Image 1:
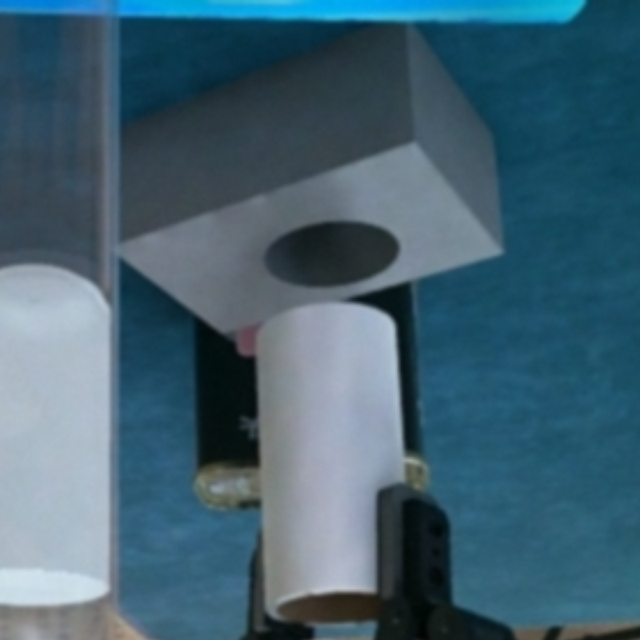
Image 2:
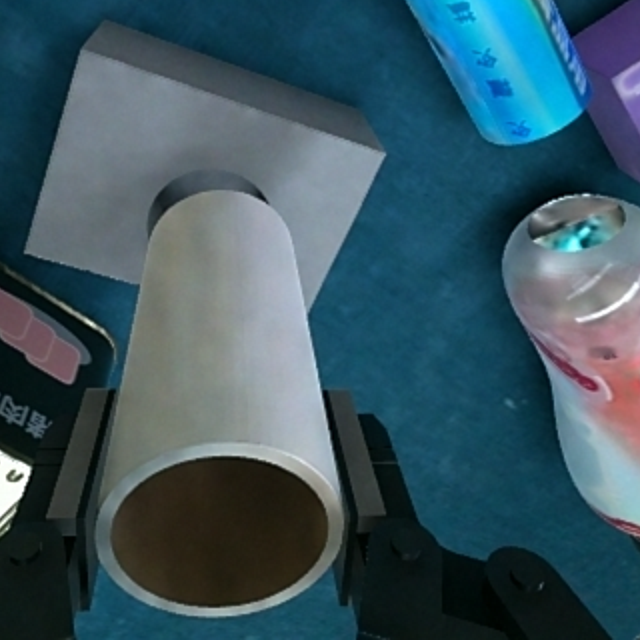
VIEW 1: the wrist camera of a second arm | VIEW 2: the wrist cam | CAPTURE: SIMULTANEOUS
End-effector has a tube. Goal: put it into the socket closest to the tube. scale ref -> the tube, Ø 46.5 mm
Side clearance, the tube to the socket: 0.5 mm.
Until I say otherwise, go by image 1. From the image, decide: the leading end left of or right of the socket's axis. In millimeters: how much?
Left, 3.5 mm

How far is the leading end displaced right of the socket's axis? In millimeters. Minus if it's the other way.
-3.5

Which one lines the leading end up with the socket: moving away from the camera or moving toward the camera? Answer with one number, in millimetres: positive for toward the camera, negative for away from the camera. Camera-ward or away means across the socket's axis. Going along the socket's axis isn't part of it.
-9.5

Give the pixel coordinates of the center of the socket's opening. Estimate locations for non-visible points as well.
(331, 255)

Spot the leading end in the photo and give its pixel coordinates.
(324, 334)

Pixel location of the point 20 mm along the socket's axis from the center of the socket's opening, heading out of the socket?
(333, 306)

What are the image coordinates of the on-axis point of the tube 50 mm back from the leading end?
(331, 472)

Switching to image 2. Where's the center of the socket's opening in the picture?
(210, 227)

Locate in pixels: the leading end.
(220, 255)

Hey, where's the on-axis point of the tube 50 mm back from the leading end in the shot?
(220, 363)

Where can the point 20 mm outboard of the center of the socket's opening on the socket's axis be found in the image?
(209, 255)

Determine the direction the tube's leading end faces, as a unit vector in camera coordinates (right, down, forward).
[-0.05, -0.40, 0.92]

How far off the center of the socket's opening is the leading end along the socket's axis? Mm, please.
35.0 mm

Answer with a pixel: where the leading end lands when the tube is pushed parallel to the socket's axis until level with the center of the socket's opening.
(221, 204)

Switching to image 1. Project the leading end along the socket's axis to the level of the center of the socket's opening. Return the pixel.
(320, 243)

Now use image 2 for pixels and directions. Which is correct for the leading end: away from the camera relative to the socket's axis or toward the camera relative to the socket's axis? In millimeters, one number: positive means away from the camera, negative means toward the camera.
-9.4

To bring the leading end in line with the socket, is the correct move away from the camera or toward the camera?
Away
